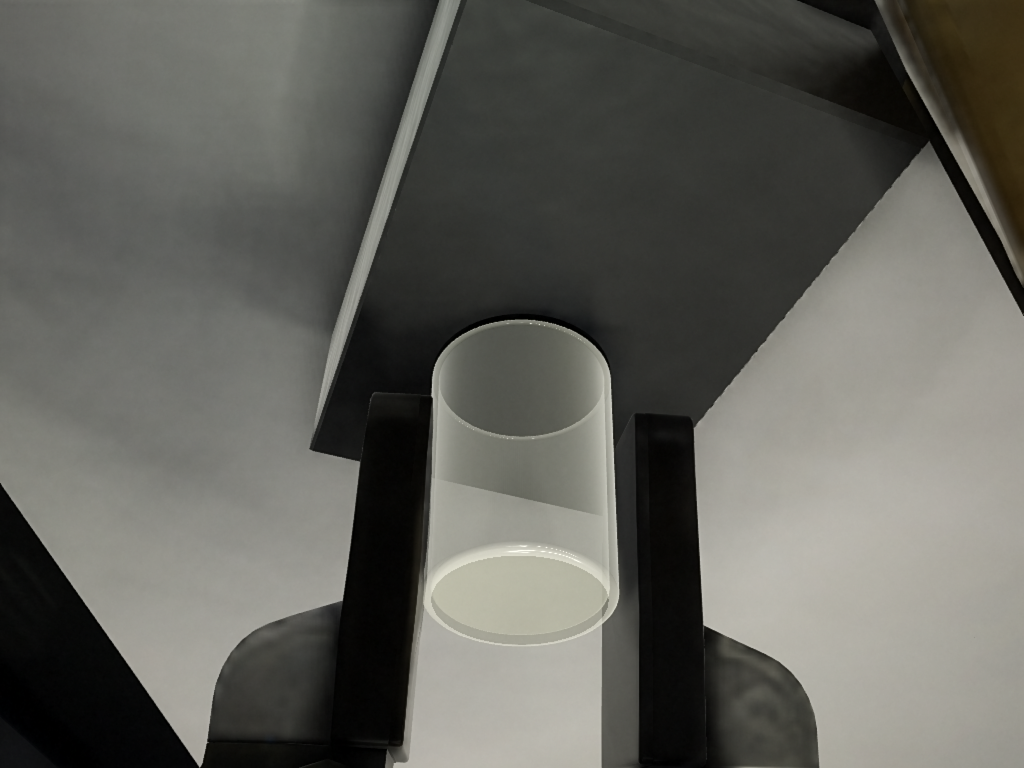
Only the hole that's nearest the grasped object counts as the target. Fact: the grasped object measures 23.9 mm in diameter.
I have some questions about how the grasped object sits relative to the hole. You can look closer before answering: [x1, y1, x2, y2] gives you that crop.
[330, 170, 860, 700]
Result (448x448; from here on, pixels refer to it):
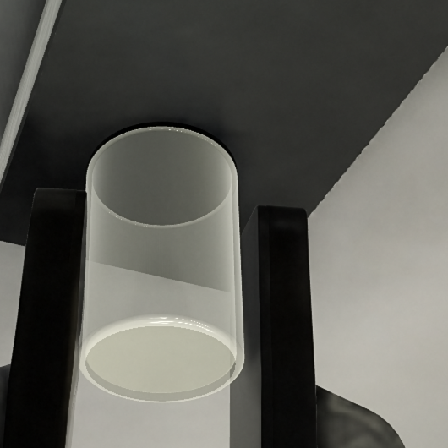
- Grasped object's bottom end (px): [161, 180]
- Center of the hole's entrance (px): [161, 176]
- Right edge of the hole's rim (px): [237, 176]
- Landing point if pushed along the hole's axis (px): [161, 166]
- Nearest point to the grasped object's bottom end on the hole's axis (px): [161, 190]
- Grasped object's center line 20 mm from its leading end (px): [161, 283]
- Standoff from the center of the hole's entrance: 2.9 mm
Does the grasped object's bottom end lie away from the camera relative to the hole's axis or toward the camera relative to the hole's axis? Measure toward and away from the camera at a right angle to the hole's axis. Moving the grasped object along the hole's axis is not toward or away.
Toward
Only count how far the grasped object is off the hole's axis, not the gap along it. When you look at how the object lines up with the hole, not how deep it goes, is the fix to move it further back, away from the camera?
Yes
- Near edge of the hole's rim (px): [161, 121]
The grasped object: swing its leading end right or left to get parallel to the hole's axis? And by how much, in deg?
Left, 0.1 degrees
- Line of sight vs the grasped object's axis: 47.0 degrees
